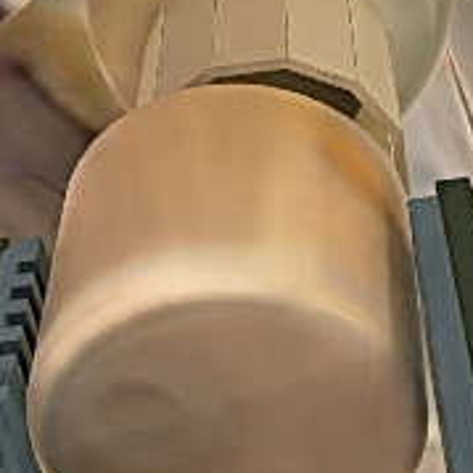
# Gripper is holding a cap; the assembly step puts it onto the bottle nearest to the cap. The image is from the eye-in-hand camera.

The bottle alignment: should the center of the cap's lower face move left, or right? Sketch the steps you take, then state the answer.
Leading end at [235, 227], bottle at [269, 179]
Gap along the axis ≈ 9.4 mm
Pushed straight on, it lands at [236, 180]
Its miss has a component of 32.2 px left
Scale that way ≈ 8.29 px/mm
Offset = 32.2 / 8.29 = 3.9 mm
Final answer: right
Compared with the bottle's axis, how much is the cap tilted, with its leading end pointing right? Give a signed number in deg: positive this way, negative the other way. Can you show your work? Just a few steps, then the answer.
Leading end at [235, 227]
30 mm back along its center line: [231, 421]
If it were straight, that would be at [230, 419]
The difference has a component of 0.7 px right
At about 10.44 px/mm, that's 0.7 / 10.44 = 0.1 mm
Its tail end leans asin(0.1 / 30) = 0° that way
Final answer: 0
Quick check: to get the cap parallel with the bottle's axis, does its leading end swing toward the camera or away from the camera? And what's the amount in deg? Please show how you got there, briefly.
Leading end at [235, 227]
30 mm back along its center line: [231, 421]
If it were straight, that would be at [230, 419]
The difference has a component of 1.9 px away from the camera
At about 7.54 px/mm, that's 1.9 / 7.54 = 0.3 mm
Its tail end leans asin(0.3 / 30) = 1° that way, so its leading end points toward the camera
Final answer: away, 1 degree
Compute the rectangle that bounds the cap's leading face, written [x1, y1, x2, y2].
[65, 81, 408, 355]
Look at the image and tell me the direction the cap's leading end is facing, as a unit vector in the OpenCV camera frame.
[0.04, -0.53, 0.85]
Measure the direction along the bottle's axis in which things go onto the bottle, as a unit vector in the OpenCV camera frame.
[0.04, -0.52, 0.85]
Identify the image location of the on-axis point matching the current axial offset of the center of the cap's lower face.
[269, 227]
